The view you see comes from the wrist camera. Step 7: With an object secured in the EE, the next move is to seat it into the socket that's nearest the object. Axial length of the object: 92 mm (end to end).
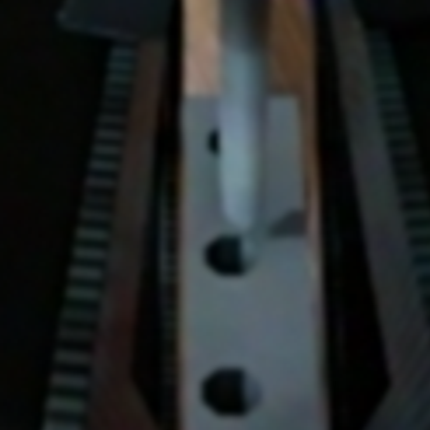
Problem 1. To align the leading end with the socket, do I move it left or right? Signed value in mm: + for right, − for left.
-2

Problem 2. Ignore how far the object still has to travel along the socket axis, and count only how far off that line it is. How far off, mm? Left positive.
-2 mm

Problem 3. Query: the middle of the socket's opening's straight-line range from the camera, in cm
16.3 cm

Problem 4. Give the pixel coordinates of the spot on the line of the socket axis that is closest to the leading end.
[230, 241]

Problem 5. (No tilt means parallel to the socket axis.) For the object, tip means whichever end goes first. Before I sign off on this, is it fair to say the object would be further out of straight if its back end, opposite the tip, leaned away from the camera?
No

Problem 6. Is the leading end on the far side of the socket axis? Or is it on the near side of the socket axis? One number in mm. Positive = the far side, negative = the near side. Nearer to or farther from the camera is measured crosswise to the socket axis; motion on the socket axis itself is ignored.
3

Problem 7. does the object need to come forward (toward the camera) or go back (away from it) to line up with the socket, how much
forward, 3 mm

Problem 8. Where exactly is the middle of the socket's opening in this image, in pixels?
[230, 256]

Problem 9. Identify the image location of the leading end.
[243, 225]

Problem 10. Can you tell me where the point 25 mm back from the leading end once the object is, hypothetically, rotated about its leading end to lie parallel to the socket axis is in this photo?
[243, 135]

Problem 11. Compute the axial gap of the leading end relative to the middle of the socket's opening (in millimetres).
5

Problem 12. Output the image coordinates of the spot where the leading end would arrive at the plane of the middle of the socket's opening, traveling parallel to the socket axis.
[243, 240]

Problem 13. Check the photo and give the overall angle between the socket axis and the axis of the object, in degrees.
5.9
